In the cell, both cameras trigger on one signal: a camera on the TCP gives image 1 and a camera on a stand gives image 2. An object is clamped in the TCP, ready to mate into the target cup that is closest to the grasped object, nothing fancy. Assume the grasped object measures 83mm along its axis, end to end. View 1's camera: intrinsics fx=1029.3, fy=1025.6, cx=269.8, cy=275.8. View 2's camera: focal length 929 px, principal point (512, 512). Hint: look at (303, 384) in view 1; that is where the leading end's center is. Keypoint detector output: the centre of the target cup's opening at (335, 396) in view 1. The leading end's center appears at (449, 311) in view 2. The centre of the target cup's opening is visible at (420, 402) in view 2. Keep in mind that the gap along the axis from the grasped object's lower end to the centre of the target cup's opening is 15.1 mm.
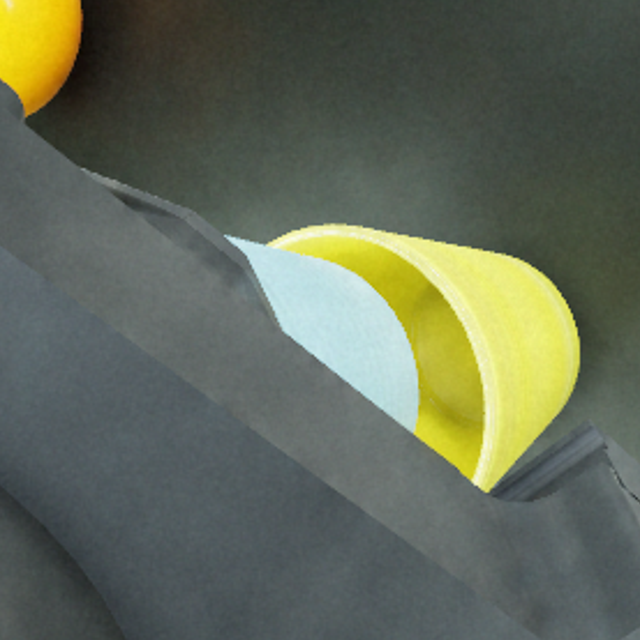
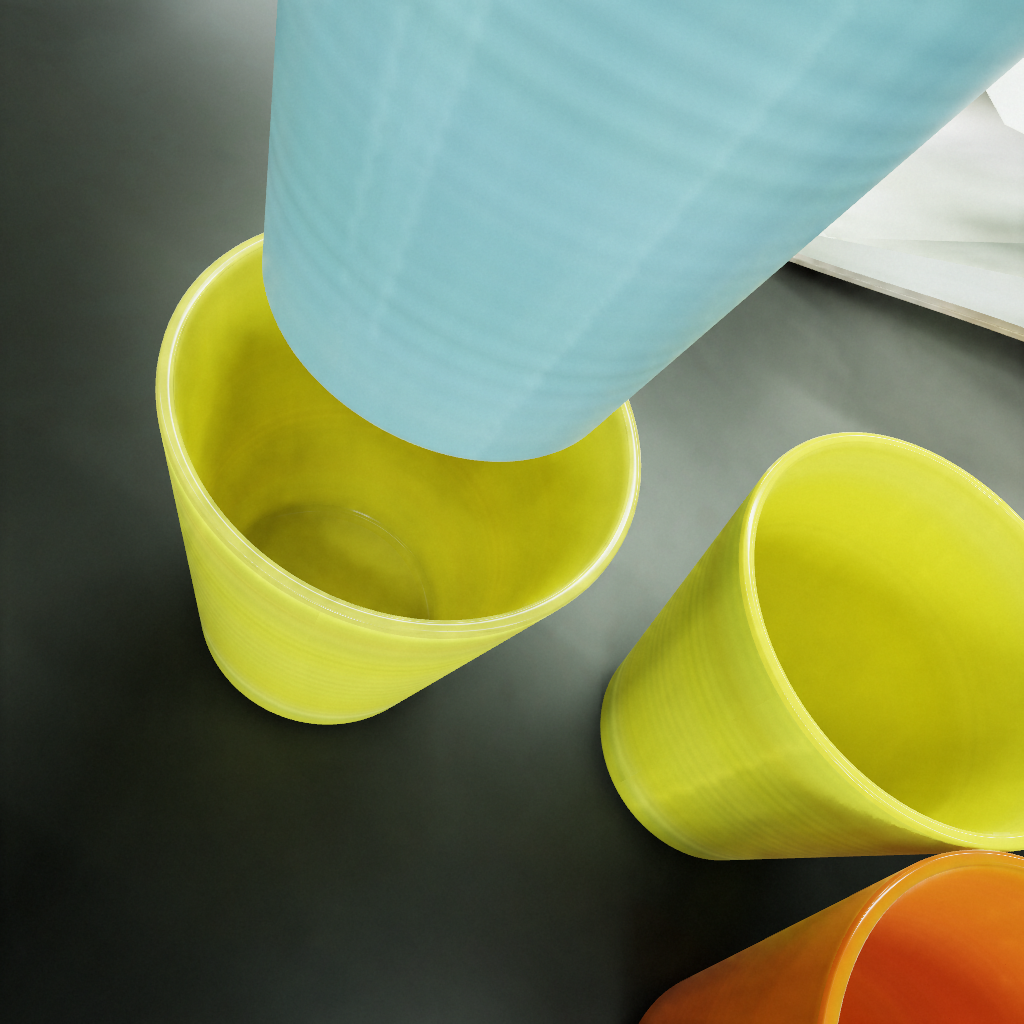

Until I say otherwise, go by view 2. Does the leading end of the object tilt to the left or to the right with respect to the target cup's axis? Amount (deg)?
Left, 2 degrees
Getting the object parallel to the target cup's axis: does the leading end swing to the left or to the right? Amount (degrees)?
Right, 2 degrees
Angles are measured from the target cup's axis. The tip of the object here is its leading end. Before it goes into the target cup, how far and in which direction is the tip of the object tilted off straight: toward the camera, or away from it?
4° toward the camera
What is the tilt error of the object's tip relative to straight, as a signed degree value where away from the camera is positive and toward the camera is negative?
-4°
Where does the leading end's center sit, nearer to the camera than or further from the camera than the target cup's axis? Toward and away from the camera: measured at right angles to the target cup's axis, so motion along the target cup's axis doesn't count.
Further
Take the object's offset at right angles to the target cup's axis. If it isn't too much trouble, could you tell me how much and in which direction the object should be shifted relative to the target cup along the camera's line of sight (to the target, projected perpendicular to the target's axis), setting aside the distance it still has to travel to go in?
5.5 mm toward the camera
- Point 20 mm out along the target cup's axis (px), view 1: (284, 413)
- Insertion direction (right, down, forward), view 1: [0.59, -0.08, 0.80]
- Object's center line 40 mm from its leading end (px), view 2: (570, 74)
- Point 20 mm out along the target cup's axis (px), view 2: (458, 320)
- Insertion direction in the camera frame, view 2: [-0.35, 0.48, 0.81]
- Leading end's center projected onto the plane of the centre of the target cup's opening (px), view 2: (421, 373)
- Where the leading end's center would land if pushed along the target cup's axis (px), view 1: (341, 373)
